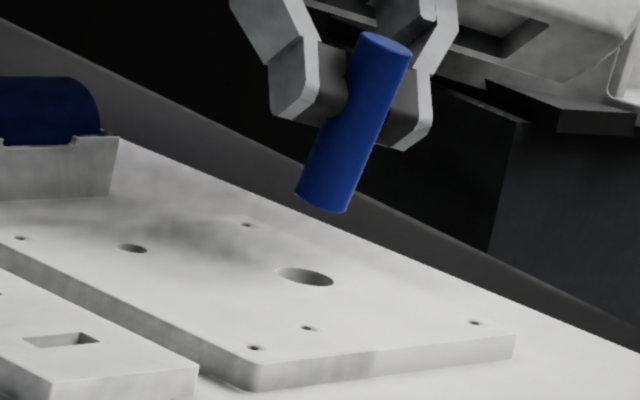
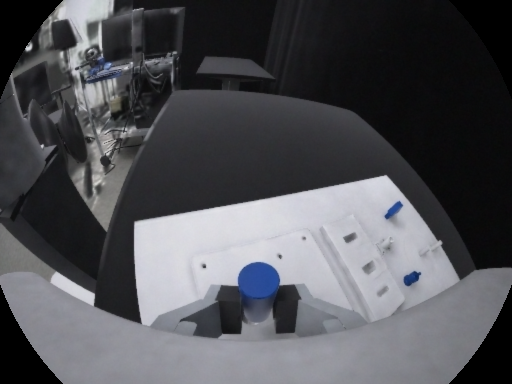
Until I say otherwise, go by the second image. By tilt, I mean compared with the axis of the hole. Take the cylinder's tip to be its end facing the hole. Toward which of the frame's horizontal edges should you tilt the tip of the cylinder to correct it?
Toward the top edge

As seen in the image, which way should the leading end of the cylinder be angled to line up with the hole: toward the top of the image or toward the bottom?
top

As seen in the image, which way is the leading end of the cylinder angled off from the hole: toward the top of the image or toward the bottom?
bottom

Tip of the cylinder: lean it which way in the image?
Left
